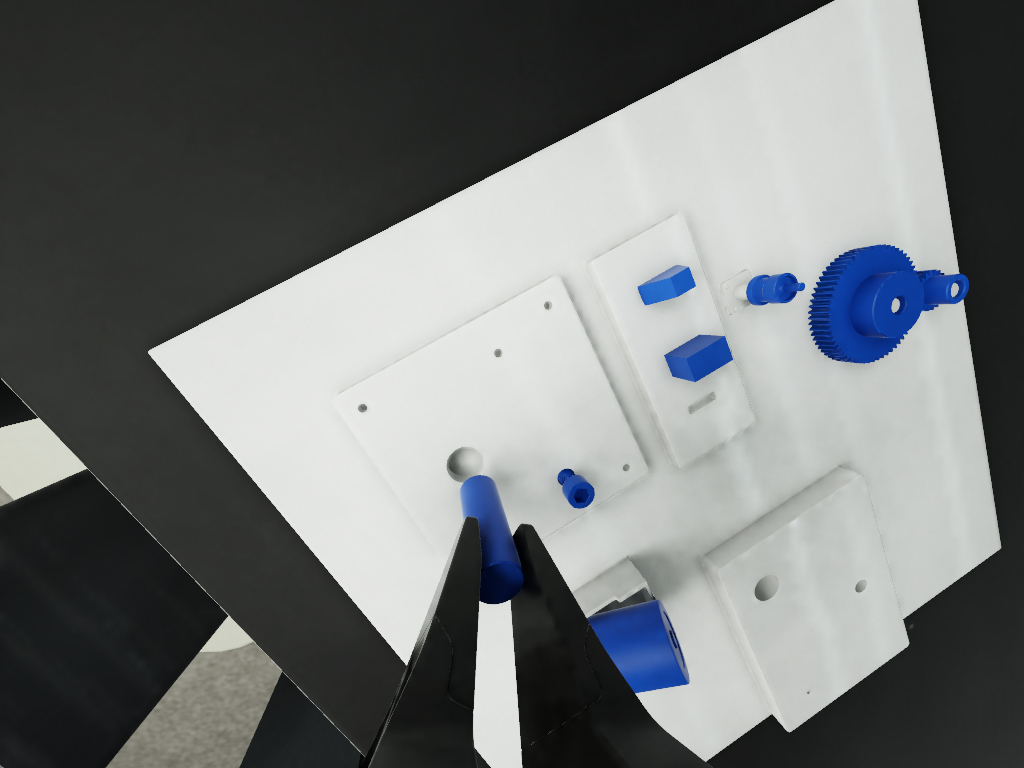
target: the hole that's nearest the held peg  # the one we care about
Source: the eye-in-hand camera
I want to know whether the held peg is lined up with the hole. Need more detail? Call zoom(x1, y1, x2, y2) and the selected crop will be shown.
zoom(350, 400, 540, 590)
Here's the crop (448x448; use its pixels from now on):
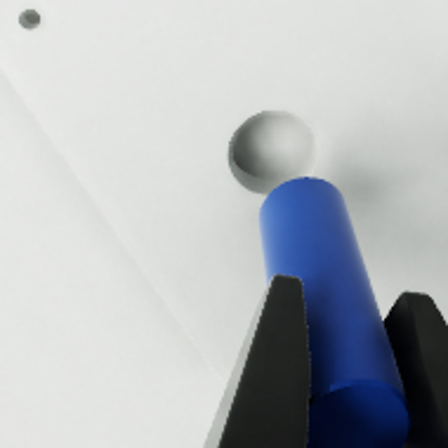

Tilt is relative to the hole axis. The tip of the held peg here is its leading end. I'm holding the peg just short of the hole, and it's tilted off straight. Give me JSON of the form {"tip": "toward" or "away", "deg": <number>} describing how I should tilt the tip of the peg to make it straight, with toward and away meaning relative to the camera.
{"tip": "away", "deg": 6}

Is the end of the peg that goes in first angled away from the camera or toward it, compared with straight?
toward

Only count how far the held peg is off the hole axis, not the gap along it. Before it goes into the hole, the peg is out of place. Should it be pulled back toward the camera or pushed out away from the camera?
Pulled back

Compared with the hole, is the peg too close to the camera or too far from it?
Too far

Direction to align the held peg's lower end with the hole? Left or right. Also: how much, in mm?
Left, 2.9 mm

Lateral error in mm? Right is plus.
2.9 mm
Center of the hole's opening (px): (273, 153)
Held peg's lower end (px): (302, 215)
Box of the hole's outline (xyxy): [228, 110, 317, 194]
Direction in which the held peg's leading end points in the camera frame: [-0.21, -0.28, 0.94]
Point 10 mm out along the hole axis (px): (277, 175)
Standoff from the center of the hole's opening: 12.3 mm
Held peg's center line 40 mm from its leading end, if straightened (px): (334, 354)
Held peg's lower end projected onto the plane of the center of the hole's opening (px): (295, 185)
